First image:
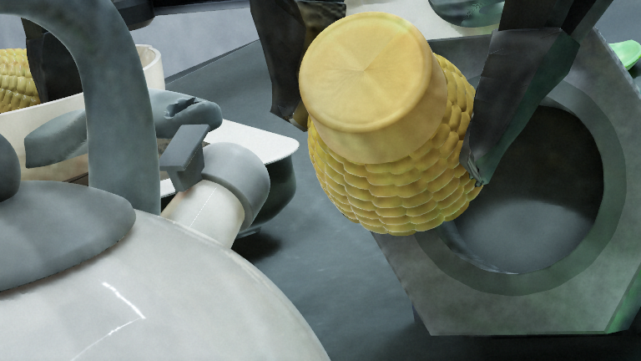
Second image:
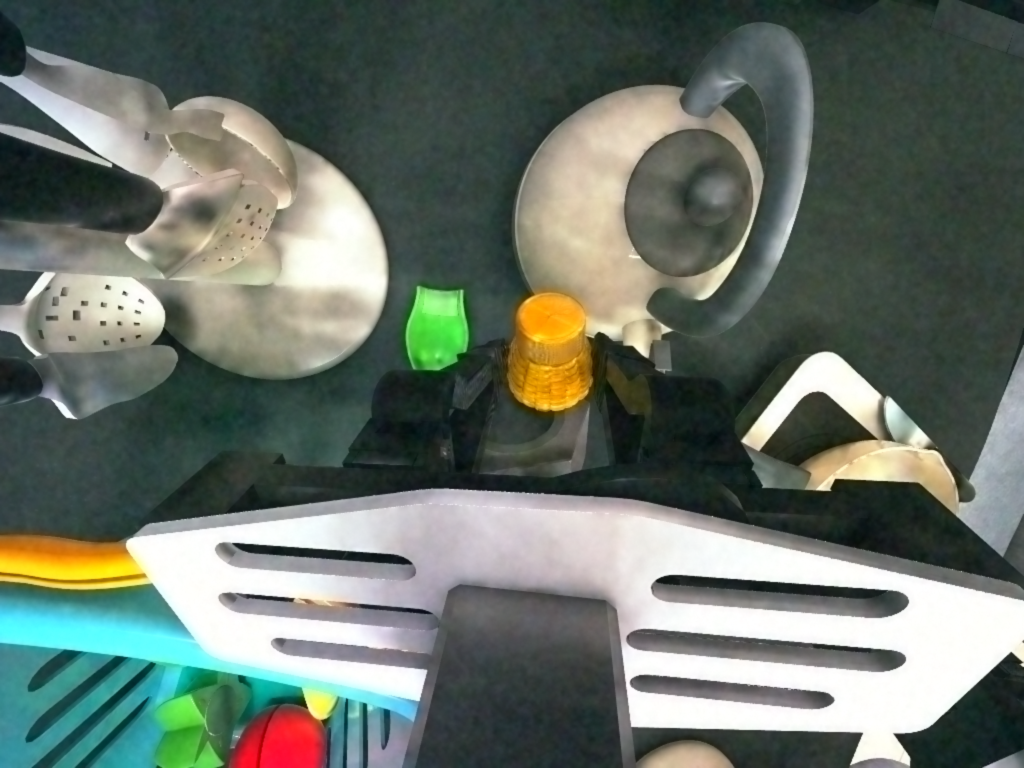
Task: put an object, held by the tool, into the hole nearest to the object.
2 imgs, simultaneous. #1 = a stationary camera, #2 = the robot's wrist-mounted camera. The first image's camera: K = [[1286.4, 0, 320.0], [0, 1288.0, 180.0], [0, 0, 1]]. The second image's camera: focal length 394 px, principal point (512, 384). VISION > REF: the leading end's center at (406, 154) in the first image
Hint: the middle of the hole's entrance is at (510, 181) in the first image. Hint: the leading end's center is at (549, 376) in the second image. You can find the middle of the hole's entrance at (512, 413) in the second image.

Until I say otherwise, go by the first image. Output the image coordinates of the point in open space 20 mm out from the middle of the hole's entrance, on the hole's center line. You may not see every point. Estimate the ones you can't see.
(491, 174)
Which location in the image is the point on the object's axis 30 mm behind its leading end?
(375, 92)
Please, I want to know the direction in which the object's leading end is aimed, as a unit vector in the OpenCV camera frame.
[0.26, 0.39, 0.88]
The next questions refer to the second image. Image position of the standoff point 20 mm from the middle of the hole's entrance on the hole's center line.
(509, 381)
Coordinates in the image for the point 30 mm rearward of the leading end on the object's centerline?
(550, 332)
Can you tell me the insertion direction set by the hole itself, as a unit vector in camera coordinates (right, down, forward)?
[0.05, 0.79, 0.61]
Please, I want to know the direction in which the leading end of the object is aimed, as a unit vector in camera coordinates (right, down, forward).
[0.07, 0.56, 0.83]
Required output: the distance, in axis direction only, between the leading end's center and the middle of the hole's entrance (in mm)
23 mm
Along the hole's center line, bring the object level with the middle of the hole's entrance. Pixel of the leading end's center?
(549, 414)
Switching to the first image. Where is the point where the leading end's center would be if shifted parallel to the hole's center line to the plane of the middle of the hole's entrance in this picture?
(435, 164)
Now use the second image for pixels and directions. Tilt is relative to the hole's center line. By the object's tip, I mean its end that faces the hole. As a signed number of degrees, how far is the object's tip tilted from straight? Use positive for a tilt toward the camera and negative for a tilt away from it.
-18°
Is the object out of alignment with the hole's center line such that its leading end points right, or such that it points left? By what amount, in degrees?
right, 1°
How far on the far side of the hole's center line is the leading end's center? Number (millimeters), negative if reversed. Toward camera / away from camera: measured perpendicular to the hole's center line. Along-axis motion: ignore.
-2
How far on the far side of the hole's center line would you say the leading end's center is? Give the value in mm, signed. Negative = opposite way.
-2
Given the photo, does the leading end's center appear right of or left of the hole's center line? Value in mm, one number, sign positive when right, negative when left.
18
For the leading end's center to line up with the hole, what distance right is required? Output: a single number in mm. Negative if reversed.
-18
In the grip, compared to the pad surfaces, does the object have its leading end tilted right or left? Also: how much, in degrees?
0°
